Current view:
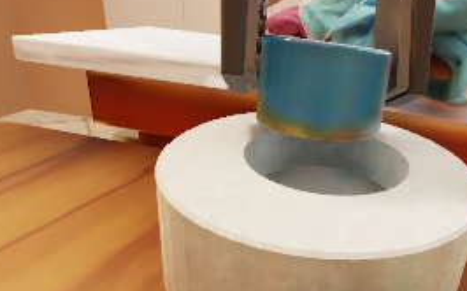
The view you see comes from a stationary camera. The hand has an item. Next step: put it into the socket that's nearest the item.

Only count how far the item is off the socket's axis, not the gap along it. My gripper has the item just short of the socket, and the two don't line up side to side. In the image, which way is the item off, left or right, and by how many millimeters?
Left, 3.2 mm

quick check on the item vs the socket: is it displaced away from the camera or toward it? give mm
away from the camera, 12.5 mm

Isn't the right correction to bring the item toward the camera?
Yes

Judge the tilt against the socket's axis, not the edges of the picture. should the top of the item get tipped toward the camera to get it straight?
yes

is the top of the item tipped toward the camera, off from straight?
no

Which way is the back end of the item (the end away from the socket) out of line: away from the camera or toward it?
Away from the camera
